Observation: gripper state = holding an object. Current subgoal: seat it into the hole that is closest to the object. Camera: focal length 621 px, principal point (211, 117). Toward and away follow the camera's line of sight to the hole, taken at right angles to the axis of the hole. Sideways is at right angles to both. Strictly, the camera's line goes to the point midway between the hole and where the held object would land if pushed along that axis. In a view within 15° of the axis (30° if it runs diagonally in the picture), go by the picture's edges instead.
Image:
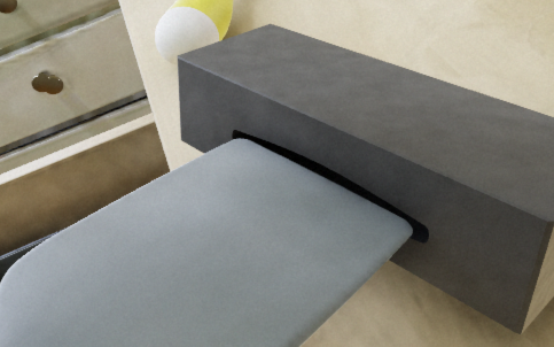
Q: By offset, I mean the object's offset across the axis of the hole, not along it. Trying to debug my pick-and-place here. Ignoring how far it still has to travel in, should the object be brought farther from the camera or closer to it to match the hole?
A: Farther

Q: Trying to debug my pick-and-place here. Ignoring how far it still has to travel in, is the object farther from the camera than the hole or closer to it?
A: Closer

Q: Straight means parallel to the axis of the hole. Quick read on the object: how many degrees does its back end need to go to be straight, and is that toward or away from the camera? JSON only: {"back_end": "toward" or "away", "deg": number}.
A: {"back_end": "toward", "deg": 4}

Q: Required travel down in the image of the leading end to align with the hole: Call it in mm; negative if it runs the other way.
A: 0.6

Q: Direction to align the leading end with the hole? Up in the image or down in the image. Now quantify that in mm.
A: down, 0.6 mm
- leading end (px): (319, 175)
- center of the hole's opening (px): (317, 178)
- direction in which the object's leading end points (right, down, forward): [0.74, -0.41, 0.54]
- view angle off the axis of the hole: 48°
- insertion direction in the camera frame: [0.74, -0.32, 0.58]
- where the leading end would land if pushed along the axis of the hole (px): (323, 172)
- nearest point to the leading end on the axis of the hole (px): (312, 181)
